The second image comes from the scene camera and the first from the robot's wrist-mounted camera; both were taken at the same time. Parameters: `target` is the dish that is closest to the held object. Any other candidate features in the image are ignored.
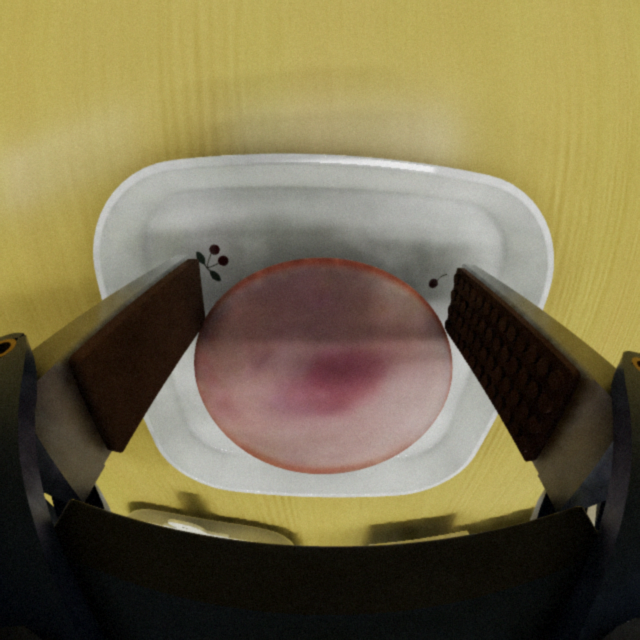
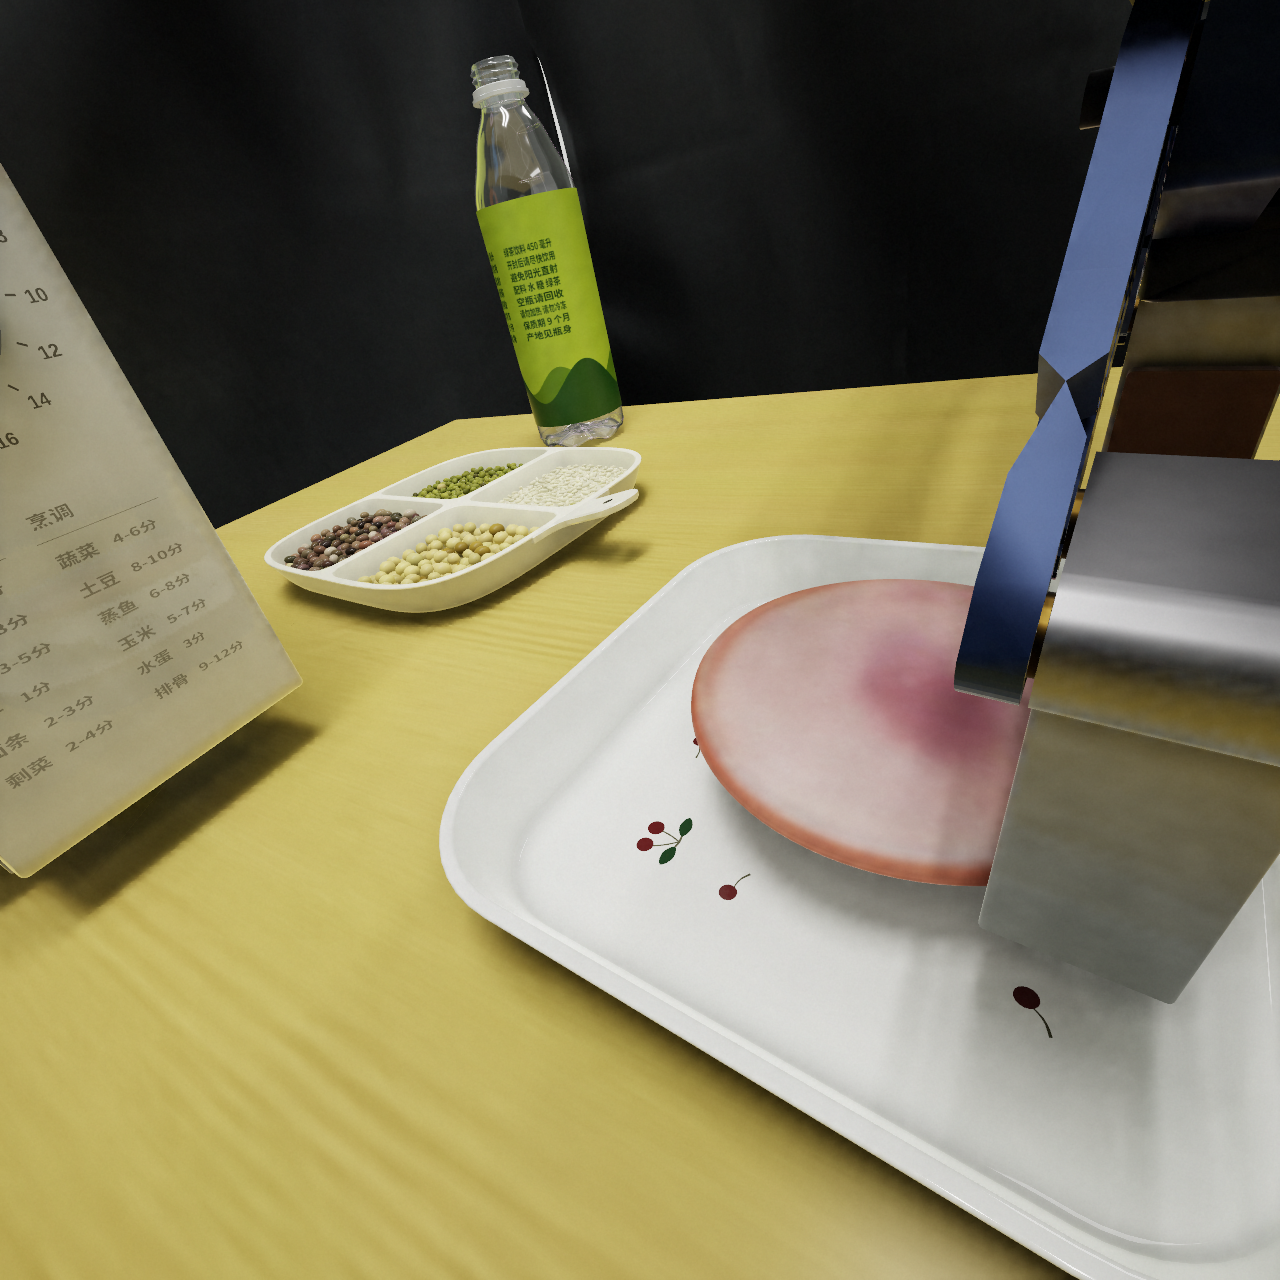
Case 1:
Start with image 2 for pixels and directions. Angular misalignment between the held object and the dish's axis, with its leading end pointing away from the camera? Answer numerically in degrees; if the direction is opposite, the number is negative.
1.0
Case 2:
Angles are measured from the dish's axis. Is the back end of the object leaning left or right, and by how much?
Right, 4.4°
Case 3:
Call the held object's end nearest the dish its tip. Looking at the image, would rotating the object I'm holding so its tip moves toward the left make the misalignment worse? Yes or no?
Yes
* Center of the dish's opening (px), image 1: [321, 392]
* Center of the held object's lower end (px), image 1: [322, 385]
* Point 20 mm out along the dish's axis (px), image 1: [320, 436]
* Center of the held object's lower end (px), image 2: [907, 700]
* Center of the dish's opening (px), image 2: [878, 705]
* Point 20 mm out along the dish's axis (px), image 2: [877, 624]
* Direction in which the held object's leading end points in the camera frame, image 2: [0.13, 0.82, 0.56]
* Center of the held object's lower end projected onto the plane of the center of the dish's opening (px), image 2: [907, 713]
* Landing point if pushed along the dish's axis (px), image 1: [322, 379]
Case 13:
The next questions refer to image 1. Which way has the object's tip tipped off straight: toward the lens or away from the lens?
Away from the lens, by 4.5°.
